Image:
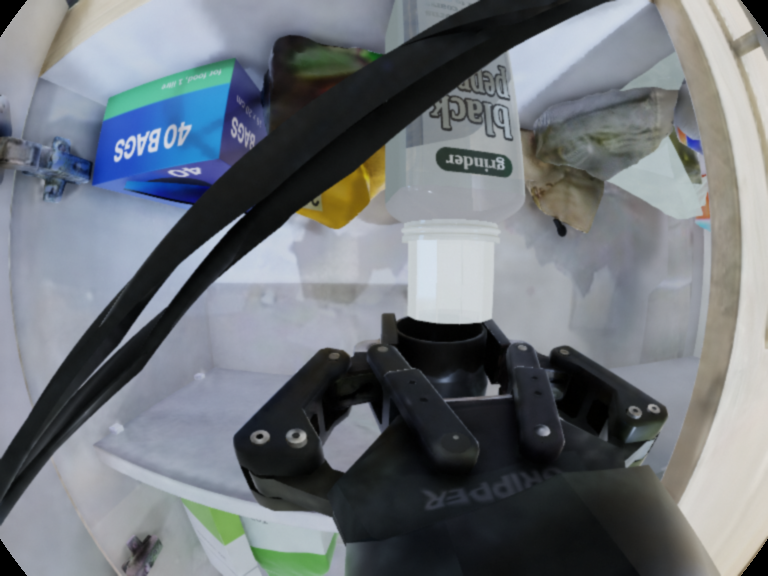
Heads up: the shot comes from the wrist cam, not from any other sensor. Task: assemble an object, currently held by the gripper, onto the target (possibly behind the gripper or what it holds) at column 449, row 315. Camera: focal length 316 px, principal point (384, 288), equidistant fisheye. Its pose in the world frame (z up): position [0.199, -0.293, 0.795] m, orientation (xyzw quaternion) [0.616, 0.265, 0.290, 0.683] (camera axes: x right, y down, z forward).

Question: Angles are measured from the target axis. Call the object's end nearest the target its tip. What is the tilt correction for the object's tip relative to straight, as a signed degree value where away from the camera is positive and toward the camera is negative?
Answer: +6.4°

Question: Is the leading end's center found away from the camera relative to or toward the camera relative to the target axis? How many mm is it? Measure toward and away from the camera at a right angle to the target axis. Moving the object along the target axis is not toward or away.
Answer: Hard to tell from this view: probably between 3 mm toward and 8 mm away. A closer look or another angle would help.

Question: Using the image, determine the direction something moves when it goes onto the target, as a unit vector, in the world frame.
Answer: [0.00, 0.00, -1.00]

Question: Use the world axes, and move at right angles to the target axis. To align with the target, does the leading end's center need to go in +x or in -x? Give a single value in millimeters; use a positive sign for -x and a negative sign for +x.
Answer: -2

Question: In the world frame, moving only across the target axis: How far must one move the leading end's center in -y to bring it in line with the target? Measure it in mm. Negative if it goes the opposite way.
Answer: -4

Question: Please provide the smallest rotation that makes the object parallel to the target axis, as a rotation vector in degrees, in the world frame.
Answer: [-4, -5, 0]

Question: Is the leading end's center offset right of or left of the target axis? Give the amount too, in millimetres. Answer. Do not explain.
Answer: left, 5 mm

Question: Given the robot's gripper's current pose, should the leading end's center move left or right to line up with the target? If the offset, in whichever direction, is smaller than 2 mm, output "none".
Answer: right

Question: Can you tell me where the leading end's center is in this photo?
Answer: (439, 325)

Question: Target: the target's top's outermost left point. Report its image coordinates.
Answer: (407, 314)

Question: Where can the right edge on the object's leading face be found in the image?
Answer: (486, 327)

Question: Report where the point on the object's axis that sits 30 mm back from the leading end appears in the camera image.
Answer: (436, 379)

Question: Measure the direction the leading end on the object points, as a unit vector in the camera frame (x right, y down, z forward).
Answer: [-0.01, -0.98, -0.21]

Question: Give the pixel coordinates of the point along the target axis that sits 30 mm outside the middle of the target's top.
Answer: (446, 373)

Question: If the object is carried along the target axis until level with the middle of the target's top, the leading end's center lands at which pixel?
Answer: (440, 314)
